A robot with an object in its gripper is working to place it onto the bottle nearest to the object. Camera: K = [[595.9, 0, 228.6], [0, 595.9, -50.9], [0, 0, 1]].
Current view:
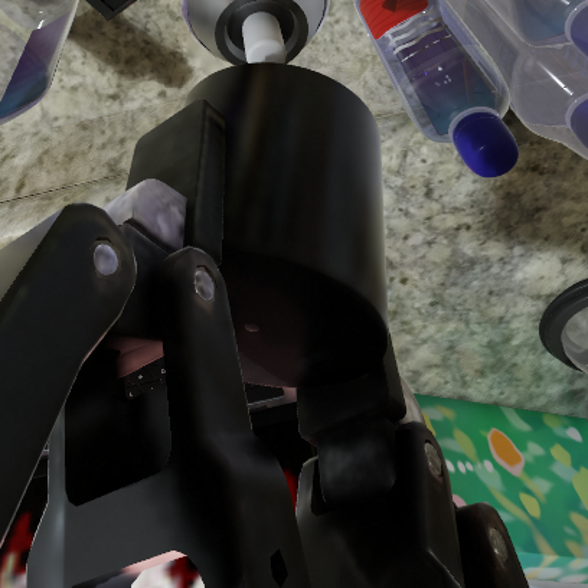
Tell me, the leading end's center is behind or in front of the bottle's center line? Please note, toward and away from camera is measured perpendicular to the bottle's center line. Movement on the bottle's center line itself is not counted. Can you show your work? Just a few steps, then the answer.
Leading end at (277, 135), bottle at (266, 58)
Gap along the axis ≈ 27.8 mm
Pushed straight on, it lands at (265, 70)
Its miss has a component of 11.9 px away from the viewer
Scale that way ≈ 2.76 px/mm
Offset = 11.9 / 2.76 = 4.3 mm
Answer: Behind

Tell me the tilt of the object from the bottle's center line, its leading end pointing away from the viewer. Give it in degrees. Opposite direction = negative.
-6

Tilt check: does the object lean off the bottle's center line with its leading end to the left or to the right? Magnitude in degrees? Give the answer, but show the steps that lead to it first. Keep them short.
Leading end at (277, 135)
30 mm back along its center line: (262, 246)
If it were straight, that would be at (296, 235)
The difference has a component of 35.4 px to the left
At about 4.67 px/mm, that's 35.4 / 4.67 = 7.6 mm
Its tail end leans asin(7.6 / 30) = 15° that way, so its leading end points to the right
Answer: Right, 15°

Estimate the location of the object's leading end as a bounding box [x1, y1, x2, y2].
[180, 61, 380, 198]

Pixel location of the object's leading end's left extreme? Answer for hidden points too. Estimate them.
(182, 133)

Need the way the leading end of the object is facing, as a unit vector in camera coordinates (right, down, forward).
[0.17, -0.54, 0.82]

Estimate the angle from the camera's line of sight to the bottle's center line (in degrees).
36°

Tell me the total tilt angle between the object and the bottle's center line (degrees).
16°
